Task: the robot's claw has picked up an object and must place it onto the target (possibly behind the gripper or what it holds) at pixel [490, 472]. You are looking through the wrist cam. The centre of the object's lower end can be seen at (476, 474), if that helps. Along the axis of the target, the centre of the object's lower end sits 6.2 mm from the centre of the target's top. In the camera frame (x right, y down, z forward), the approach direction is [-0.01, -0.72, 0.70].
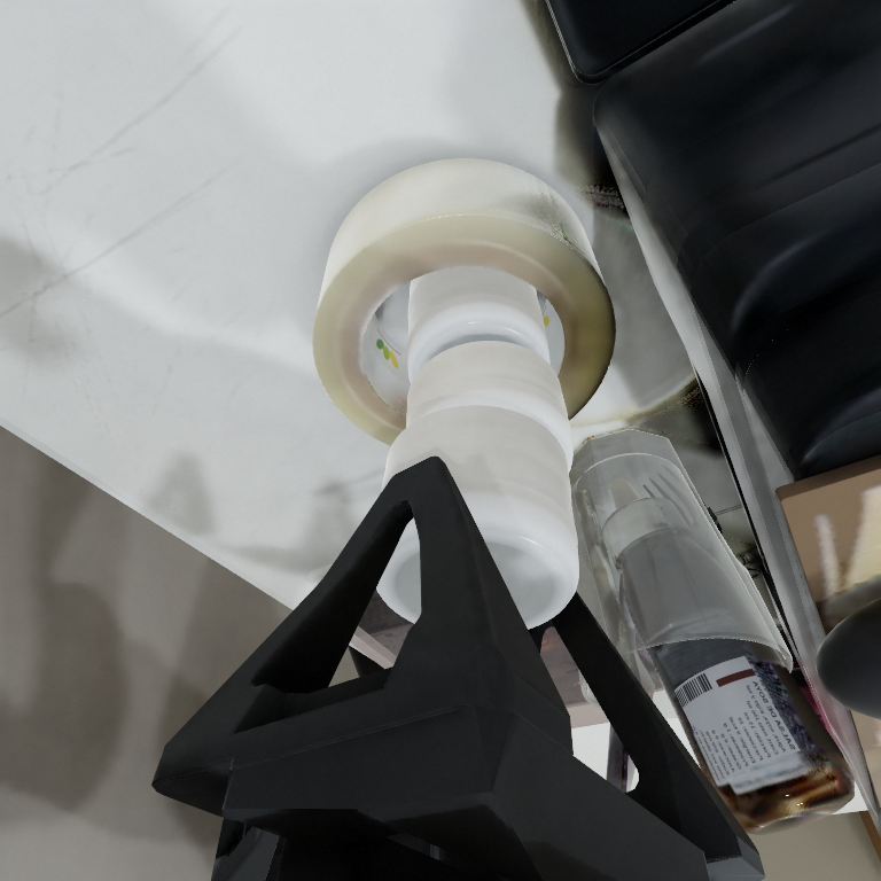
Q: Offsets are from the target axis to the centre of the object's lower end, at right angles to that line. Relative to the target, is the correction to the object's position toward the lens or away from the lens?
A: Away from the lens
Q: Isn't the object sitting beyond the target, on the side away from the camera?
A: No
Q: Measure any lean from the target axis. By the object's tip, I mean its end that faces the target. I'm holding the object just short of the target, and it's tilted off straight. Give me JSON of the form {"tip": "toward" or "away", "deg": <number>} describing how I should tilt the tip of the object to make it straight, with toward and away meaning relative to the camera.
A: {"tip": "toward", "deg": 2.9}
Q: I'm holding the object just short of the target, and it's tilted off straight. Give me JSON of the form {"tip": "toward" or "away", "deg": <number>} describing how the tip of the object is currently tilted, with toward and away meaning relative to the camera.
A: {"tip": "away", "deg": 2.9}
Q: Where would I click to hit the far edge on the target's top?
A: (493, 520)
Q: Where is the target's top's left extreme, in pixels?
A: (411, 478)
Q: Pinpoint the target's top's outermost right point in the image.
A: (571, 465)
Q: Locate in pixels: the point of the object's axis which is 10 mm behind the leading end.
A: (475, 499)
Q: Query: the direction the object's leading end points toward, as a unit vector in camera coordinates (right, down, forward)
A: [0.06, -0.69, 0.72]
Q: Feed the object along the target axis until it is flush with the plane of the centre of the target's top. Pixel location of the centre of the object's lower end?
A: (474, 458)
